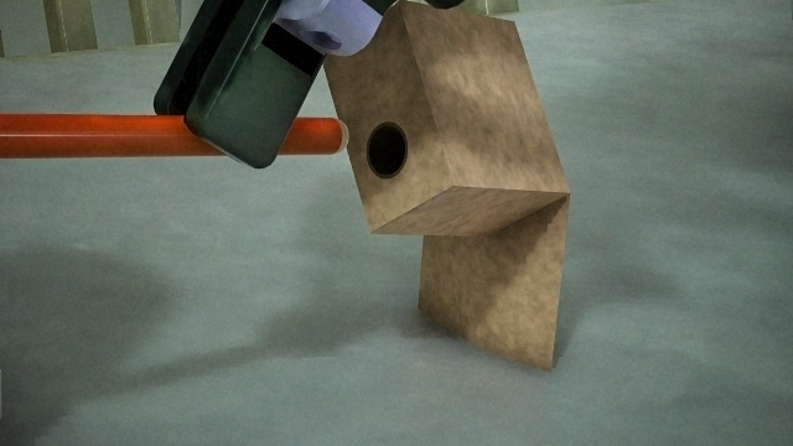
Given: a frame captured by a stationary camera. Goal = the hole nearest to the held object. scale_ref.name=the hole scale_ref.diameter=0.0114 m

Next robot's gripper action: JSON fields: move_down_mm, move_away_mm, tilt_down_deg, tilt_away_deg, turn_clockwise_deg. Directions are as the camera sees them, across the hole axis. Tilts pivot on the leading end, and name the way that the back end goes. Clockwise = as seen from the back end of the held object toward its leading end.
{"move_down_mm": 2.2, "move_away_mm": 0.7, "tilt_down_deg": -4, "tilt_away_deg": -1, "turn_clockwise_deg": 0}
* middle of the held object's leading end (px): (337, 136)
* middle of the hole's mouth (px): (386, 150)
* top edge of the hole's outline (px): (389, 125)
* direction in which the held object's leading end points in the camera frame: [0.70, -0.04, 0.71]
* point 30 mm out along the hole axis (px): (291, 142)
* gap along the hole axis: 17 mm
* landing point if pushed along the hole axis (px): (389, 140)
